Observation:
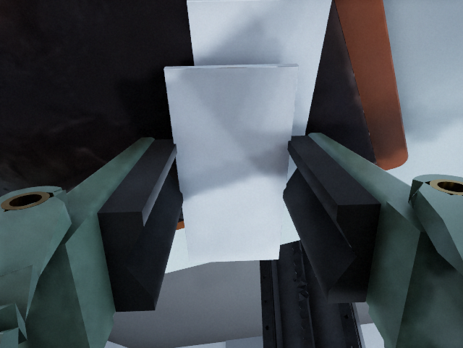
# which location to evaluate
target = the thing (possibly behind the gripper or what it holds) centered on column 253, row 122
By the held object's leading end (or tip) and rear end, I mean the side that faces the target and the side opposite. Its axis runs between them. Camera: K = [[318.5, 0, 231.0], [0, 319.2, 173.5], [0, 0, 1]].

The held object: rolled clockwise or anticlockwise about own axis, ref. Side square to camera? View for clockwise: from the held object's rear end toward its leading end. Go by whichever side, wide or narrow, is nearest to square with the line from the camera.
clockwise

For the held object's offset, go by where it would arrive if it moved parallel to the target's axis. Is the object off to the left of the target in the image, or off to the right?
It's off to the left.

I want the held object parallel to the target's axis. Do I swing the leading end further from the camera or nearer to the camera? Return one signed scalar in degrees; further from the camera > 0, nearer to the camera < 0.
-14

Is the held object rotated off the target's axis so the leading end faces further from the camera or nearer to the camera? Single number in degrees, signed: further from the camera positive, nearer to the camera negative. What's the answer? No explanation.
+14

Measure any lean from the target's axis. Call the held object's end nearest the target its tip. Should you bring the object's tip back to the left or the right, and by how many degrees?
The right, 4°

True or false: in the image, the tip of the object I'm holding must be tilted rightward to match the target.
True

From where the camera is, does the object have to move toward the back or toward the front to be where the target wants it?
front

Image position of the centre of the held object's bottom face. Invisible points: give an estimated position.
(232, 180)

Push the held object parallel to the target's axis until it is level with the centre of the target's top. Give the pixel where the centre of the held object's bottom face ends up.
(233, 150)

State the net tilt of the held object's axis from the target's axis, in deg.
14°
